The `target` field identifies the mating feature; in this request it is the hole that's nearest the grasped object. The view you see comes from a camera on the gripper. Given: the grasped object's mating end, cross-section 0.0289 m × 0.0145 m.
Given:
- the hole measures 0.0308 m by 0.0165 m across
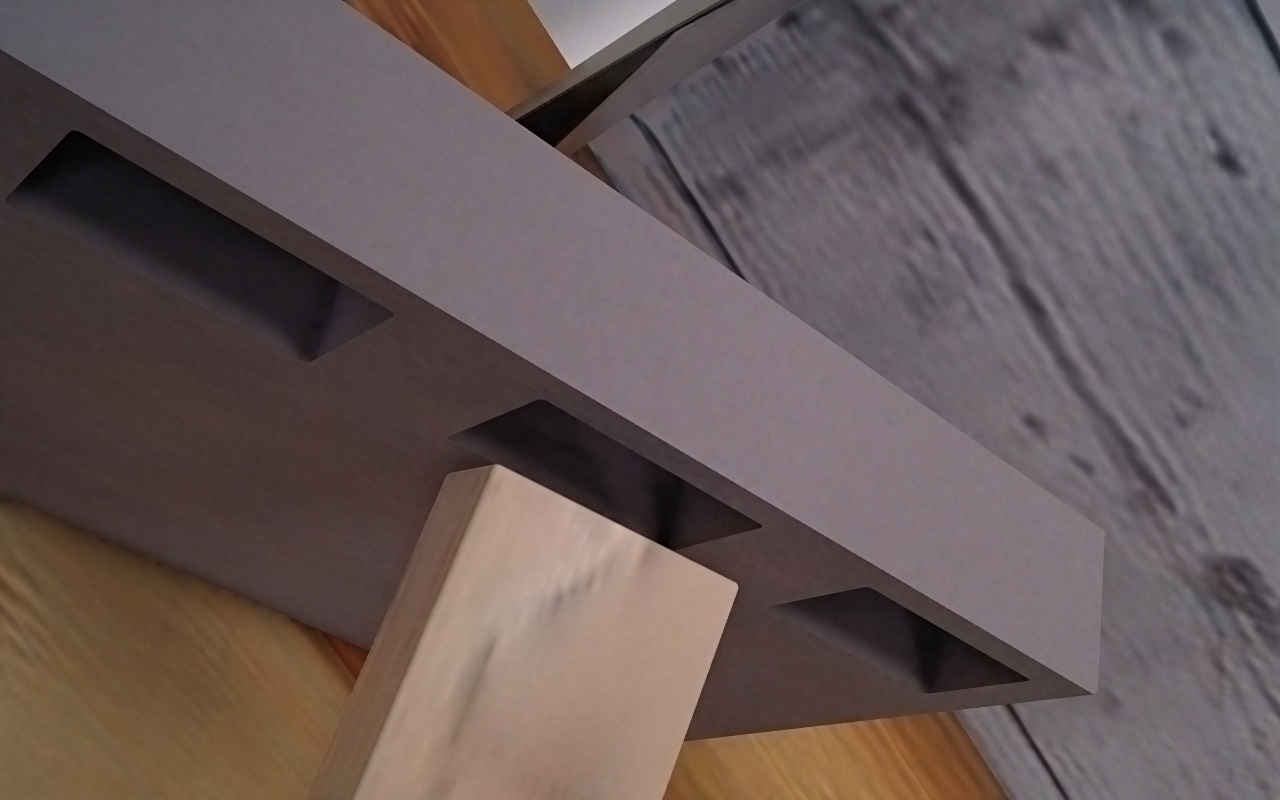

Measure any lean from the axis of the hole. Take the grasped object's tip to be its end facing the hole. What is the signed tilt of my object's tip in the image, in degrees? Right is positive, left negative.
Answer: 9°

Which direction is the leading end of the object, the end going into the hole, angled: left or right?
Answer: right

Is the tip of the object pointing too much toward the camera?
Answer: Yes

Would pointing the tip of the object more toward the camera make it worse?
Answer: Yes

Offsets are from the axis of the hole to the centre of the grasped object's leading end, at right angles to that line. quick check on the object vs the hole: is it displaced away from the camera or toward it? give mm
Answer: toward the camera, 1.9 mm

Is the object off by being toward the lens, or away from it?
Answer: Toward the lens, 1.9 mm.
